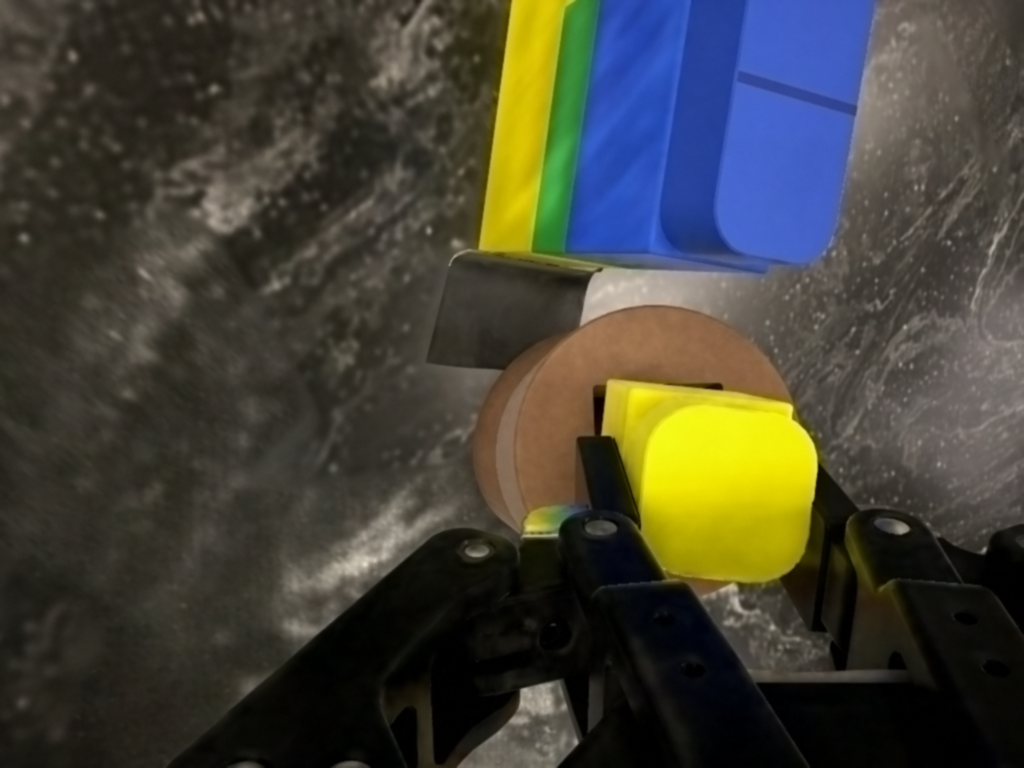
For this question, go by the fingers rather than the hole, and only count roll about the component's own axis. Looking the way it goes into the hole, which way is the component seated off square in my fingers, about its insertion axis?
Clockwise
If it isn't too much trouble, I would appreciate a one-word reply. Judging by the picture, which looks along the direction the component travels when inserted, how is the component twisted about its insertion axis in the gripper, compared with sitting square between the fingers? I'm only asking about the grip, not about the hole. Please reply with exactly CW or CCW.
CW
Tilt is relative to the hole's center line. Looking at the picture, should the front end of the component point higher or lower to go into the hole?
lower
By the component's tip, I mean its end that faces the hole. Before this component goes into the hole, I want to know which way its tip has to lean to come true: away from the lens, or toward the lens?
Toward the lens
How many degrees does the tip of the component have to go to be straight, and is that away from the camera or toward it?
7°, toward the camera
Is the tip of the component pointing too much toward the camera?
No
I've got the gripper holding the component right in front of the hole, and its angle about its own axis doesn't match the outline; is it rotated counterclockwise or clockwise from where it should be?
It's rotated 7° clockwise from where it should be.
